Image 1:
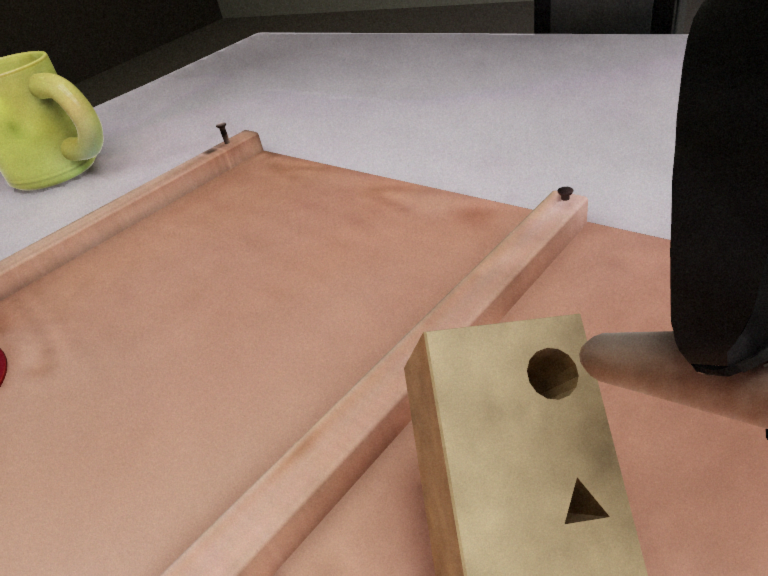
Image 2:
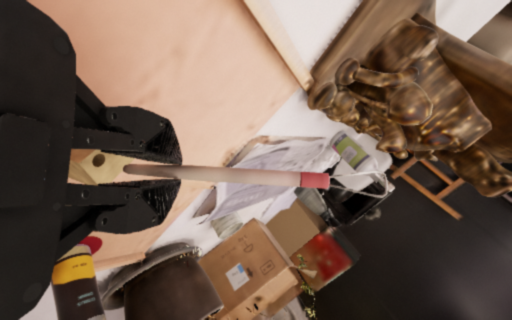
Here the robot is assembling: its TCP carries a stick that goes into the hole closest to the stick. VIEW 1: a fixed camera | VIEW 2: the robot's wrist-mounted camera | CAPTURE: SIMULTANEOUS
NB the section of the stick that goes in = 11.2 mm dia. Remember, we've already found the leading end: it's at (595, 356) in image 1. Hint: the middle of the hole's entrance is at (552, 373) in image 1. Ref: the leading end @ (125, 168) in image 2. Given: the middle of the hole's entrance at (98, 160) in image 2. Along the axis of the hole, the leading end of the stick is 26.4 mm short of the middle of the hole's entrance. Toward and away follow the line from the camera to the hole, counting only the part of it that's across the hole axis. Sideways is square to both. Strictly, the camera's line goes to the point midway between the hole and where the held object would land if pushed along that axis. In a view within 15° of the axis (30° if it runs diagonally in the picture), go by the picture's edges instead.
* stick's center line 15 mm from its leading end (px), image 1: (640, 361)
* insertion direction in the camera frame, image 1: [-0.08, 0.33, 0.94]
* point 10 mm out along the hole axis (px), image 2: (107, 163)
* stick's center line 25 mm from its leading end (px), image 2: (153, 170)
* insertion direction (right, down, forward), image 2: [-0.93, -0.27, 0.25]
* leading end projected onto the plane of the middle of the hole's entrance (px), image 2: (101, 160)
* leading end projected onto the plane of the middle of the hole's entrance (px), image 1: (546, 381)
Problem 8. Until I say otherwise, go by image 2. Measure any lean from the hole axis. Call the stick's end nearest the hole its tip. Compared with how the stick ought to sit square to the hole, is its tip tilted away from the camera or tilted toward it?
Toward it
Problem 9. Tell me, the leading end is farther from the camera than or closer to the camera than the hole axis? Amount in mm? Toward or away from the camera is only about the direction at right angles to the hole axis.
2.4 mm farther
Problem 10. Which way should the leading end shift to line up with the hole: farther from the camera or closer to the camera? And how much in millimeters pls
2.4 mm closer
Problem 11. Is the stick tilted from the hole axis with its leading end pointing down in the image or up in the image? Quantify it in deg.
15° down
